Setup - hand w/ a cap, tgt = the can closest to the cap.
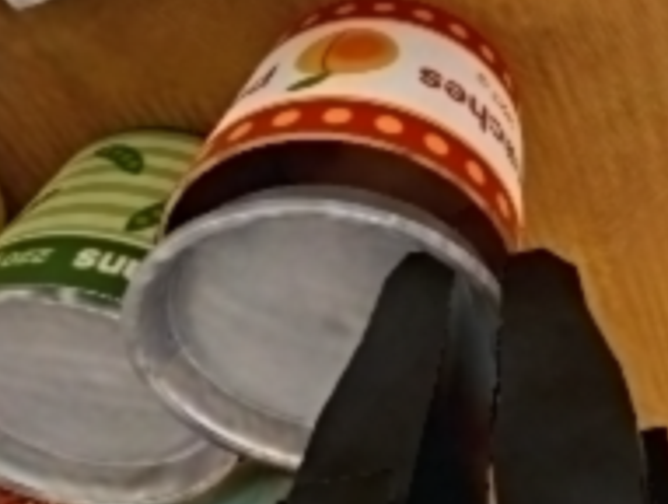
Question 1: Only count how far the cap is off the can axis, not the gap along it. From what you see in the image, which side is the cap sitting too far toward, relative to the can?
The right

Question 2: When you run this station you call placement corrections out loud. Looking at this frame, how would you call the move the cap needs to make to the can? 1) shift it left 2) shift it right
1

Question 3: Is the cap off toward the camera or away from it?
away
